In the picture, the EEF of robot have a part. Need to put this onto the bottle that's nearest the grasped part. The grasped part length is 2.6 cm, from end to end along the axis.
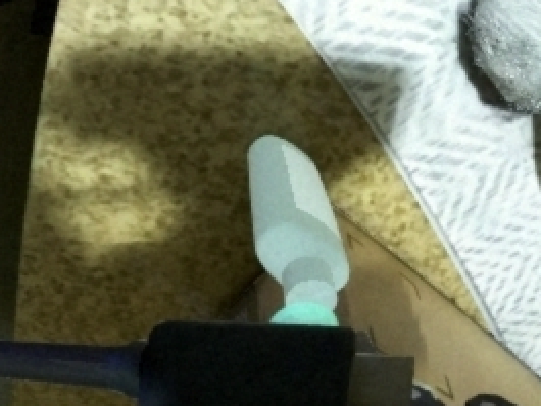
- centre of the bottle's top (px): [311, 300]
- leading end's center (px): [302, 328]
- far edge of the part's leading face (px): [307, 353]
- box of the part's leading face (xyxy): [267, 301, 337, 353]
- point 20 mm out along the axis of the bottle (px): [319, 342]
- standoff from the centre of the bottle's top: 12.7 mm
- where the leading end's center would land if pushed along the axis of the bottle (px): [298, 302]
